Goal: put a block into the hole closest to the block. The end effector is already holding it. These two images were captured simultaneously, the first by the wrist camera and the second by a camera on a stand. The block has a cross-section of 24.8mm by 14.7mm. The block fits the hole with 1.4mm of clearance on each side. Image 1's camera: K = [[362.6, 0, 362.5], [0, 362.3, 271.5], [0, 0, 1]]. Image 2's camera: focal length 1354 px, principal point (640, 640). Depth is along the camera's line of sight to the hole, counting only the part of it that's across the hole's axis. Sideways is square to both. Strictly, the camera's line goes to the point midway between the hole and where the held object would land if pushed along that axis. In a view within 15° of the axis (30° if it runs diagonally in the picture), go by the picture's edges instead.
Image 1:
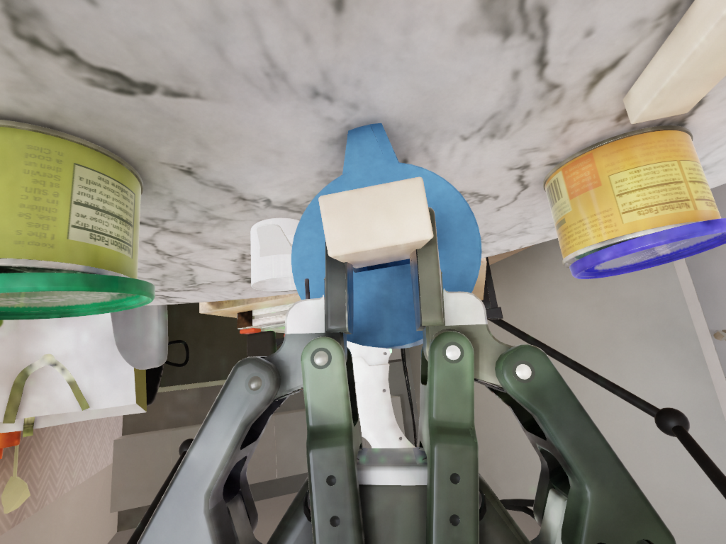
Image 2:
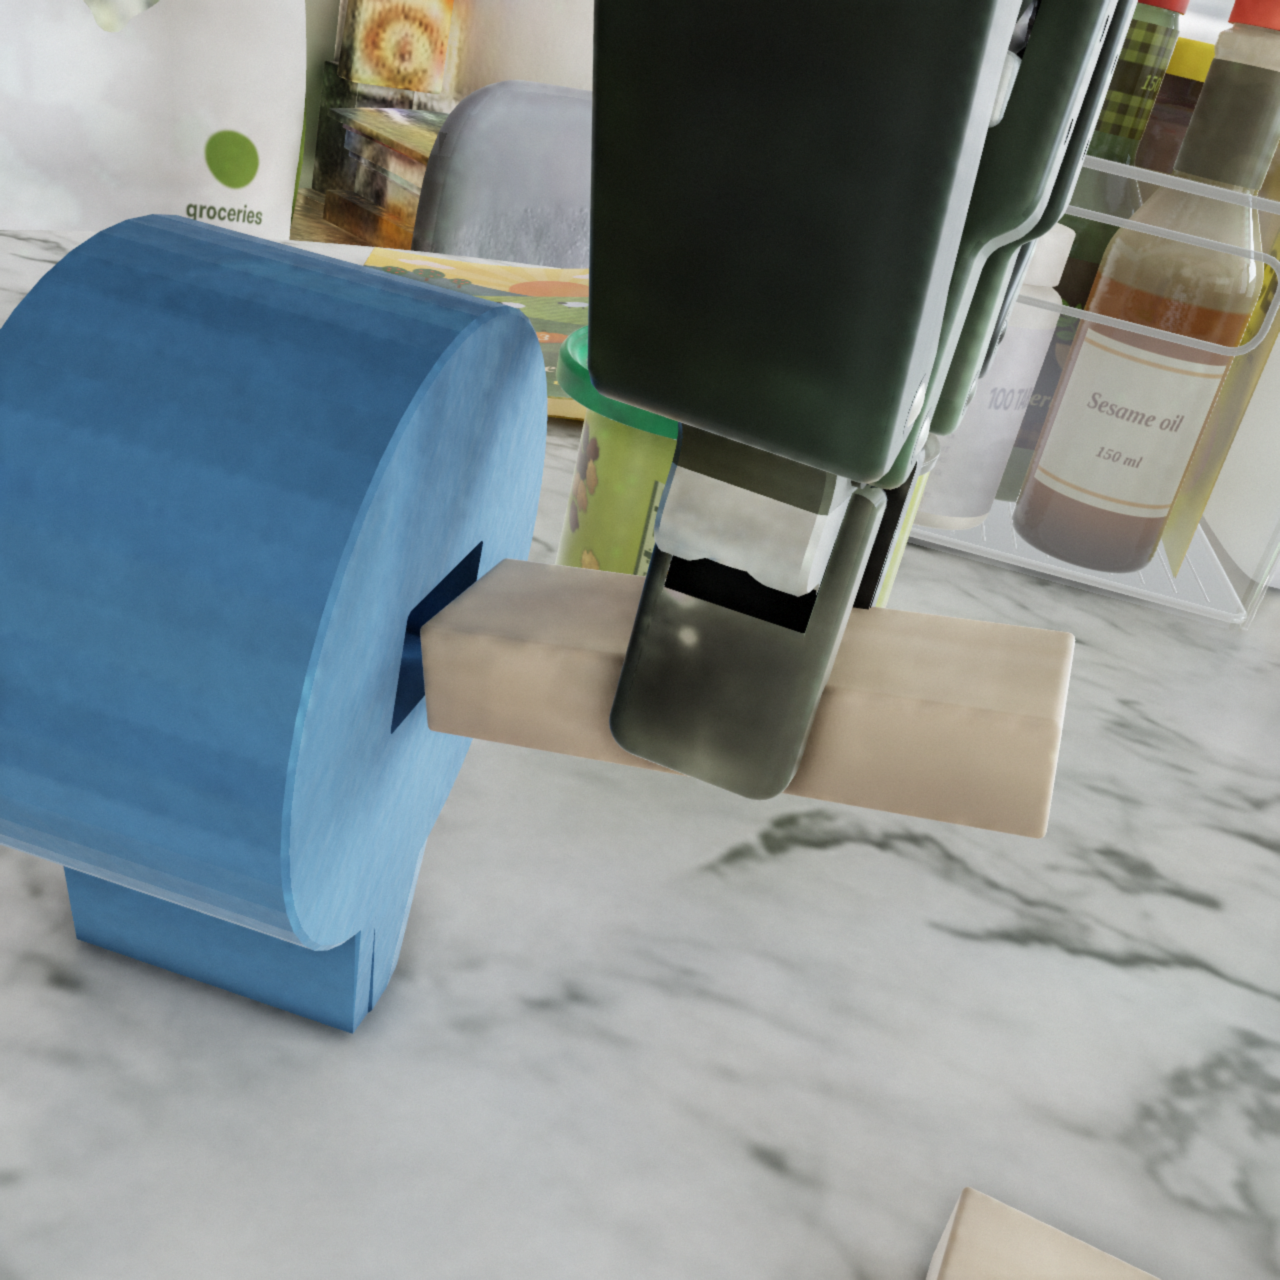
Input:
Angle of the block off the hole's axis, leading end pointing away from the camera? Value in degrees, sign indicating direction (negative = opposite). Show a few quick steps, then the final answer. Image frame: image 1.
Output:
If it were straight, the block would be seen about 19° from end-on
It's seen about 5° from end-on
Its tail end leans 19 - 5 = 14° toward the camera, so its leading end points away from the camera
Answer: 14
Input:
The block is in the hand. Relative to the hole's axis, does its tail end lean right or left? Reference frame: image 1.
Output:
Right
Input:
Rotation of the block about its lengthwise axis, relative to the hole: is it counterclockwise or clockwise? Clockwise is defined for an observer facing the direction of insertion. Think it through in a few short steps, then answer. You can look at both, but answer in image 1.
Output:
Across its leading end, its midline runs from (352, 252) to (407, 242)
Matched to the hole, that would run from (351, 251) to (407, 242)
So it's rolled about 2° counterclockwise
Answer: Counterclockwise
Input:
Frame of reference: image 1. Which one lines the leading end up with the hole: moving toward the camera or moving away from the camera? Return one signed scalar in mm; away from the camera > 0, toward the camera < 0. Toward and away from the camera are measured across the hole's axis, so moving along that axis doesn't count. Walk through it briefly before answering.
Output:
Image 1: leading end at (379, 247), hole at (381, 249)
Image 2: leading end at (465, 640), hole at (439, 632)
Let g be the gap along the axis, d the offset away from image 1's camera, and s the offset to the right in image 1
s ≈ -0.1 mm
In image 1 it looks 1.1 mm out along the axis: 0.31 g + 0.95 d = 1.1
In image 2 it looks 3.6 mm out along the axis: 0.97 g + 0.19 d - 0.17 s = 3.6
Solving: g = 3.7 mm, d = -0.1 mm
Answer: 0.1
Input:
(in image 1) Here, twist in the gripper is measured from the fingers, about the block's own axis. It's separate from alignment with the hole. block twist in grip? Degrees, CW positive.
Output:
-8°
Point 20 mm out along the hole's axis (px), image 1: (373, 235)
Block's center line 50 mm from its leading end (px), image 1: (377, 231)
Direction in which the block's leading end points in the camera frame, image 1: [0.06, 0.03, 1.00]
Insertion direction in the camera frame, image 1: [0.20, 0.22, 0.96]
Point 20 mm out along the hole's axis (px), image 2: (582, 676)
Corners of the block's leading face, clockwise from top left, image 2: (416, 626), (502, 555), (507, 652), (425, 732)
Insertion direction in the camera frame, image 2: [-0.95, -0.29, 0.12]
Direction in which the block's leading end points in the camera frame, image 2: [-0.94, -0.14, 0.31]
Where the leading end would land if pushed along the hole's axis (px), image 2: (439, 632)
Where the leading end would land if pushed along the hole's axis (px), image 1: (381, 249)
